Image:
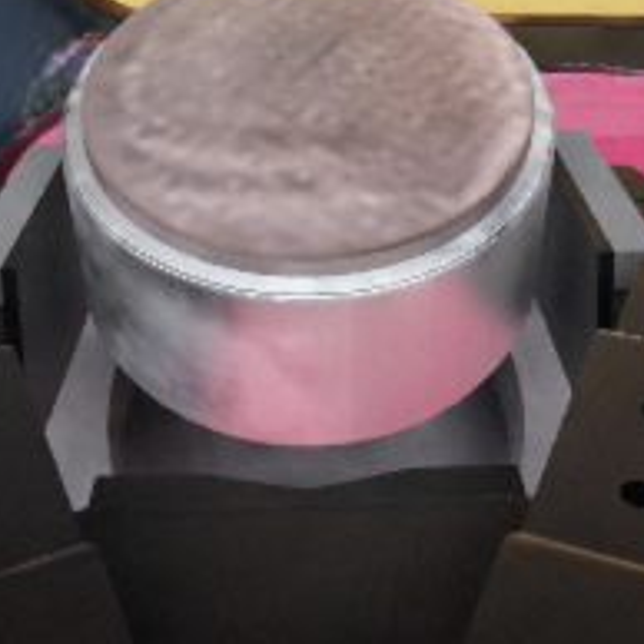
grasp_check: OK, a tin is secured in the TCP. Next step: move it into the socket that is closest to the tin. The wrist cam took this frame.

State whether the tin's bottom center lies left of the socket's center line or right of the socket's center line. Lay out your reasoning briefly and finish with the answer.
Bottom at [310, 244], socket at [316, 400]
Gap along the axis ≈ 39.1 mm
Pushed straight in, it lands at [310, 368]
Its miss has a component of 5.3 px left
Scale that way ≈ 6.49 px/mm
Offset = 5.3 / 6.49 = 0.8 mm
Answer: Left
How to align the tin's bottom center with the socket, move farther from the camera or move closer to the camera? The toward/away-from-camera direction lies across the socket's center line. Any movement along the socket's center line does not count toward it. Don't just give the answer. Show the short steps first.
Bottom at [310, 244], socket at [316, 400]
Gap along the axis ≈ 39.1 mm
Pushed straight in, it lands at [310, 368]
Its miss has a component of 32.4 px farther from the camera
Scale that way ≈ 6.49 px/mm
Offset = 32.4 / 6.49 = 5.0 mm
Answer: Closer
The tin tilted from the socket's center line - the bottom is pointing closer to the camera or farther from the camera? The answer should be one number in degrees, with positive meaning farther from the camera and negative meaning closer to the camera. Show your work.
If it were straight, the tin would be seen about 28° from end-on
It's seen about 42° from end-on
Its rear end leans 42 - 28 = 14° farther from the camera, so its bottom points closer to the camera
Answer: -14
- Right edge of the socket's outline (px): [523, 400]
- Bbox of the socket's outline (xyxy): [107, 216, 524, 639]
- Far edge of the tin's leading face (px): [311, 96]
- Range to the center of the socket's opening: 18.7 cm
